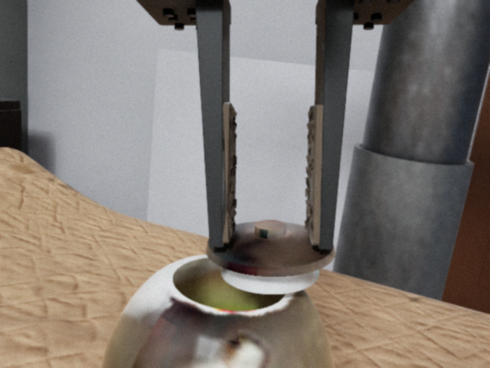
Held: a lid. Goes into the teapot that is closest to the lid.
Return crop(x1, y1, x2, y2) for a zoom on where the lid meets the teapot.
crop(150, 68, 450, 368)
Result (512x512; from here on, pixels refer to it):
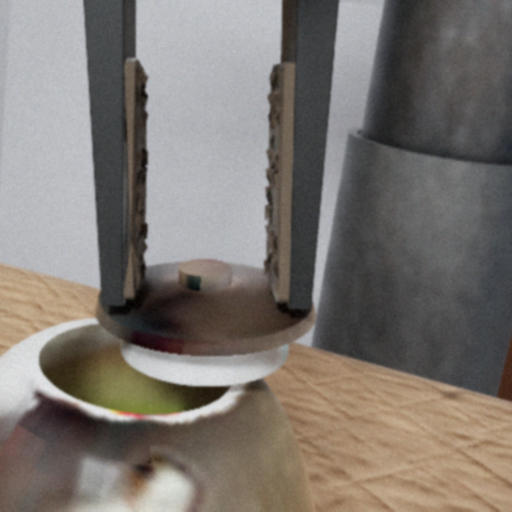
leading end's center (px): (203, 346)
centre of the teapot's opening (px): (136, 363)
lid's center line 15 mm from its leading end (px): (205, 278)
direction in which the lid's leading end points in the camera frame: [0.00, 0.97, 0.24]
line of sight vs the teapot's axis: 63.7°
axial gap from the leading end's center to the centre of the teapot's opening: 2 mm
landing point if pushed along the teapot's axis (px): (202, 356)
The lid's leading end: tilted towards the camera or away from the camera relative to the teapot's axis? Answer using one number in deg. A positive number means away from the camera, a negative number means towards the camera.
0.5
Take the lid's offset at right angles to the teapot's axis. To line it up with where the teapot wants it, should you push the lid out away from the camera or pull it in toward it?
Pull in
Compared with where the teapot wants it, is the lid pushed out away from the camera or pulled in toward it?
Pushed out
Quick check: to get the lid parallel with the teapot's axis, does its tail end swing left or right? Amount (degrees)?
right, 6.3°
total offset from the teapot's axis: 15 mm
